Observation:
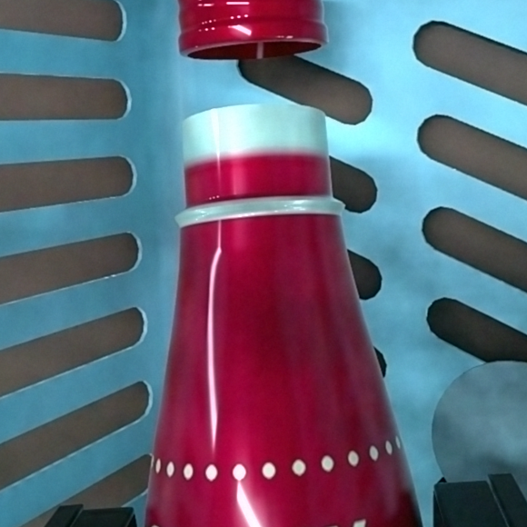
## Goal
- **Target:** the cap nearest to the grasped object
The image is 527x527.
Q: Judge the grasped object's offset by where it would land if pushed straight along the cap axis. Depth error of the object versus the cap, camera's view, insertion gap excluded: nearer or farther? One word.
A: nearer
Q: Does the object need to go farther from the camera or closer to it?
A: Farther from the camera, by 16.7 mm.
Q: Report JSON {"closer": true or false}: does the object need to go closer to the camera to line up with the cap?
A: {"closer": false}
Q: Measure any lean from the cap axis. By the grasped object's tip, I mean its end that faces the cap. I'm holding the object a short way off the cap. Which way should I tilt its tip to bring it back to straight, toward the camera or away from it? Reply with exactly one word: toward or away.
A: toward
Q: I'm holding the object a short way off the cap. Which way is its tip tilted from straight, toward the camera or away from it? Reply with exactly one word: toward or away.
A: away
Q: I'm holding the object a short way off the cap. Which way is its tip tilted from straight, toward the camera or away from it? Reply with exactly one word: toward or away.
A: away
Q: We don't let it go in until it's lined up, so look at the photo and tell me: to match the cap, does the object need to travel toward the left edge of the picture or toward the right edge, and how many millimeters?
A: Toward the right edge, 1.4 mm
